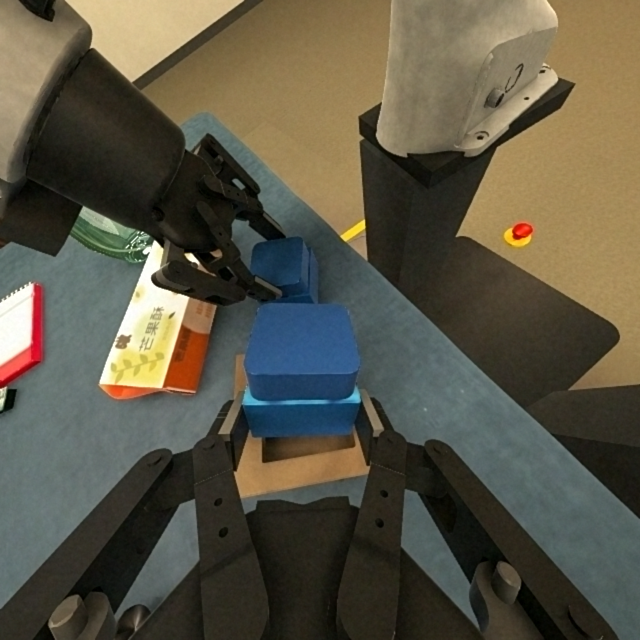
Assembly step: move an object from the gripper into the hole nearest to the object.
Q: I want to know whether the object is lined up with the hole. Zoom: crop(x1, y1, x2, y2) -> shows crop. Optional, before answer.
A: crop(190, 330, 400, 540)
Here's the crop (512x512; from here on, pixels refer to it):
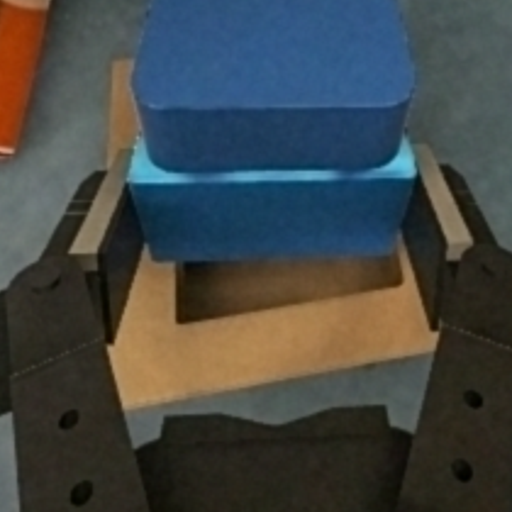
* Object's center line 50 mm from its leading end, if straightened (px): (270, 84)
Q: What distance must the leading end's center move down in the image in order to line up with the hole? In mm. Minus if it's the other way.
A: 6.6
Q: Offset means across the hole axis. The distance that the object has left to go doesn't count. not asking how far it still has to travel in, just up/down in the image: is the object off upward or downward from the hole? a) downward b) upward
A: b
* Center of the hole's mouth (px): (279, 185)
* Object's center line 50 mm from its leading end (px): (275, 33)
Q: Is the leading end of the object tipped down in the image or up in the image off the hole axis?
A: Down
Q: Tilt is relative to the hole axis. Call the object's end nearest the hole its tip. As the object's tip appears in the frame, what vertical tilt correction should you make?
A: Tip tilted up
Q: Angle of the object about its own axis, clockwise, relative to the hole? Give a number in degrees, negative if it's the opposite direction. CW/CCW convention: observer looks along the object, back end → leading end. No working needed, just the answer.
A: 6
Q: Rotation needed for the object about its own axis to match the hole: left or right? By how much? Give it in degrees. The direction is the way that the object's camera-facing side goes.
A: Right, 6°
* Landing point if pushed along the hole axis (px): (275, 164)
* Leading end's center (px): (274, 151)
